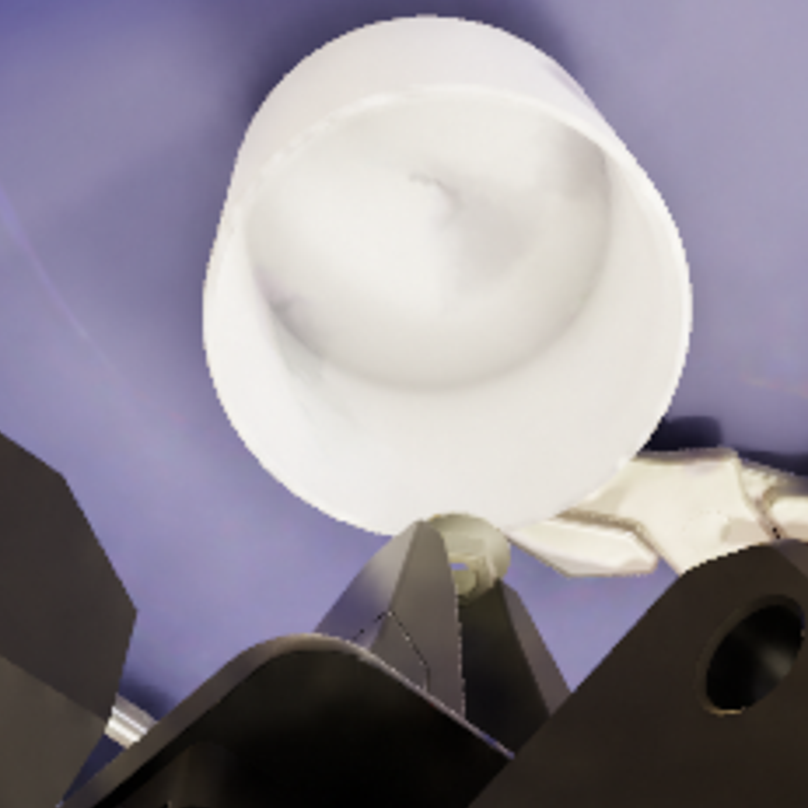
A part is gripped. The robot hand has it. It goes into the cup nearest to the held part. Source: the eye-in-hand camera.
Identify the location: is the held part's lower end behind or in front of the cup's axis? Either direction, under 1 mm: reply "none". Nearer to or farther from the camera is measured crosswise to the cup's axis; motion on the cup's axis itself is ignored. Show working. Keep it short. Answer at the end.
Leading end at [456, 554], cup at [449, 332]
Gap along the axis ≈ 26.0 mm
Pushed straight in, it lands at [442, 456]
Its miss has a component of 120.6 px away from the viewer
Scale that way ≈ 6.4 px/mm
Offset = 120.6 / 6.4 = 18.8 mm
Answer: Behind
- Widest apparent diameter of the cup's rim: 466 px
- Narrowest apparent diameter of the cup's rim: 434 px
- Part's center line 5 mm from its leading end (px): [455, 578]
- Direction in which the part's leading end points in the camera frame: [0.01, -0.62, 0.78]
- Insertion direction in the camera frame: [-0.07, -0.55, 0.83]
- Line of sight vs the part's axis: 38°
